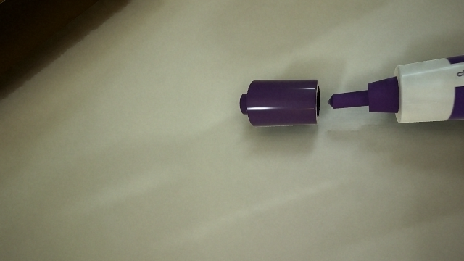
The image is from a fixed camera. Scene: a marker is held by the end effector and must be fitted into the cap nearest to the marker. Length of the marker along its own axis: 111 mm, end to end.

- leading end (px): (327, 102)
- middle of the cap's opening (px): (318, 102)
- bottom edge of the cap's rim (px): (317, 118)
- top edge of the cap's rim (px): (318, 86)
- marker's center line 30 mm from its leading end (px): (448, 89)
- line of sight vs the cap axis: 85 degrees
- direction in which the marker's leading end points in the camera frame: [-0.84, 0.04, 0.54]
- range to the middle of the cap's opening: 8.1 cm
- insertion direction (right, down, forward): [-0.88, -0.03, 0.47]
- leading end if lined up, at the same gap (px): (327, 101)
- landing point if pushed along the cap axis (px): (318, 102)
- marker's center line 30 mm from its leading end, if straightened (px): (444, 99)
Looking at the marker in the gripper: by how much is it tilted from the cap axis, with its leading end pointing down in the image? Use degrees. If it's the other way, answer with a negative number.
5
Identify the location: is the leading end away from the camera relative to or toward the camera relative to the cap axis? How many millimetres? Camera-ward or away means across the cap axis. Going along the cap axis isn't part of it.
Can't tell exactly from this view: probably between 5.0 mm toward and 9.0 mm away. A closer look or another angle would help.
